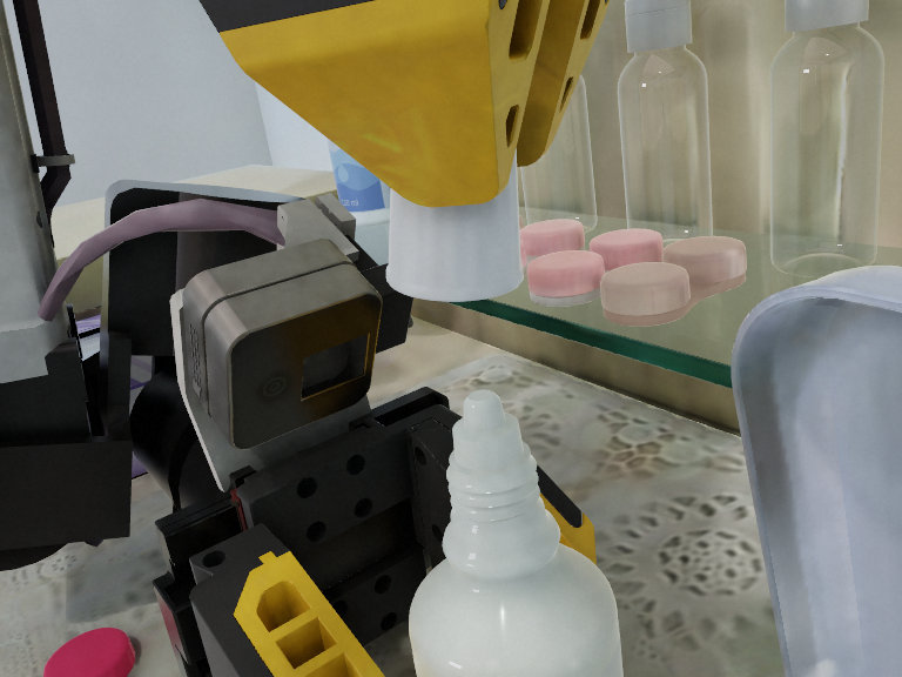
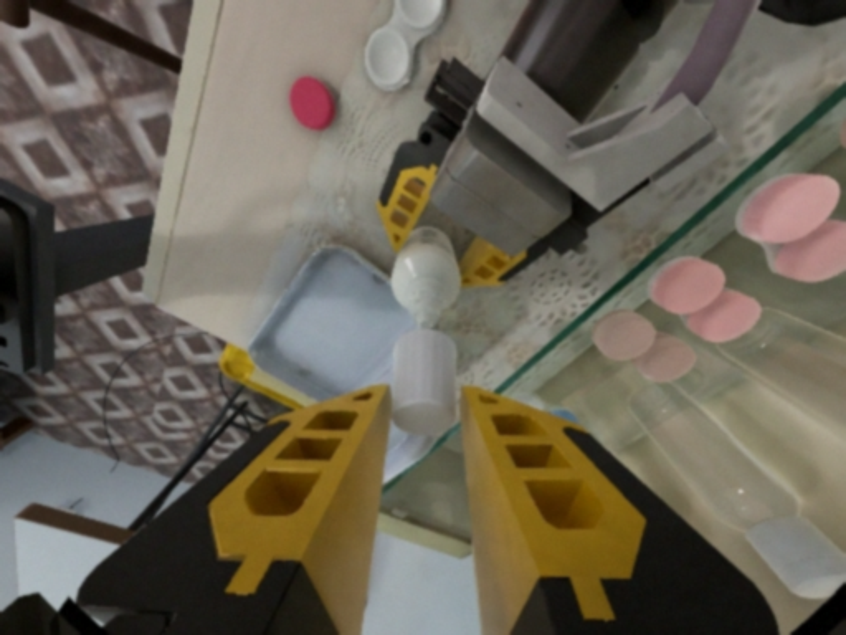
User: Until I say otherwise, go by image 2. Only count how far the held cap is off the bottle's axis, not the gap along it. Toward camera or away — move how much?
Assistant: 1.7 mm away from the camera.
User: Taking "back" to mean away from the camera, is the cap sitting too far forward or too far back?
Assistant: too far forward
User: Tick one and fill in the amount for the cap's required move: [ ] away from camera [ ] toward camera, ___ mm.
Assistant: Away from camera, 1.7 mm
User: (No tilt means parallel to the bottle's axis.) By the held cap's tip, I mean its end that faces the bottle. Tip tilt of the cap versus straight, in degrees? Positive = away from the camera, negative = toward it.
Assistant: -9°
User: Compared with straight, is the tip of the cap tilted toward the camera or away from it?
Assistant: The tip is tilted 9° toward the camera.
